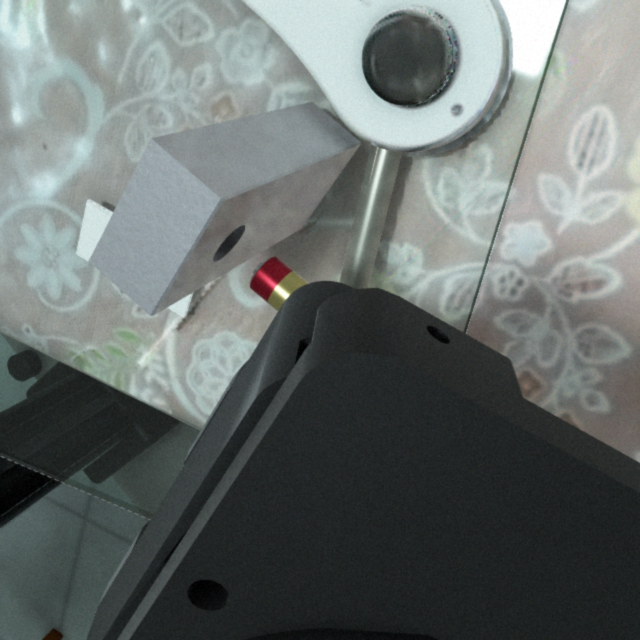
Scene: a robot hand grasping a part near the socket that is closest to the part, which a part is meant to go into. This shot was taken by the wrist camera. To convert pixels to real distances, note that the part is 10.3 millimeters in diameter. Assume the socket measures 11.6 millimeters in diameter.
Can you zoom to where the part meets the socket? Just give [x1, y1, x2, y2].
[180, 190, 310, 320]
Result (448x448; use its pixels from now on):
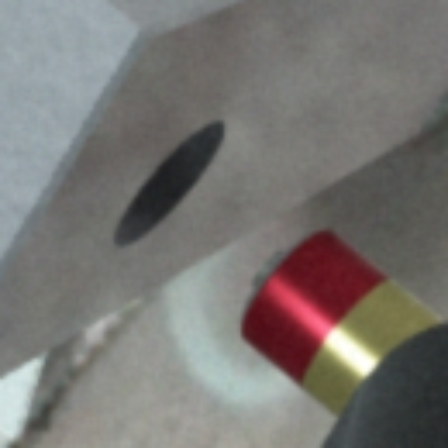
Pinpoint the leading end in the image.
(268, 268)
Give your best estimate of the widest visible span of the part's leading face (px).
129
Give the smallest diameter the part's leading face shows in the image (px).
32
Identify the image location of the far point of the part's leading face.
(280, 278)
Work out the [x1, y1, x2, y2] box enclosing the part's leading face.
[224, 217, 310, 318]
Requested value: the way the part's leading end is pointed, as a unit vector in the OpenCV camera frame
[-0.76, -0.63, 0.14]
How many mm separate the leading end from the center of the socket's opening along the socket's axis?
8.2 mm
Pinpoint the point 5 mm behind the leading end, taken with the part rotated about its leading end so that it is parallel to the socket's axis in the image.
(319, 313)
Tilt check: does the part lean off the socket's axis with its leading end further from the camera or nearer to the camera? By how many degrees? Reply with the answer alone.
4 degrees further
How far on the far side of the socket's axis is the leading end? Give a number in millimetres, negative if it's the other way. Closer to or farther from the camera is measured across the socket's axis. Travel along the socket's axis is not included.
+5.2
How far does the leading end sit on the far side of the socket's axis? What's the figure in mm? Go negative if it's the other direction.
+5.2
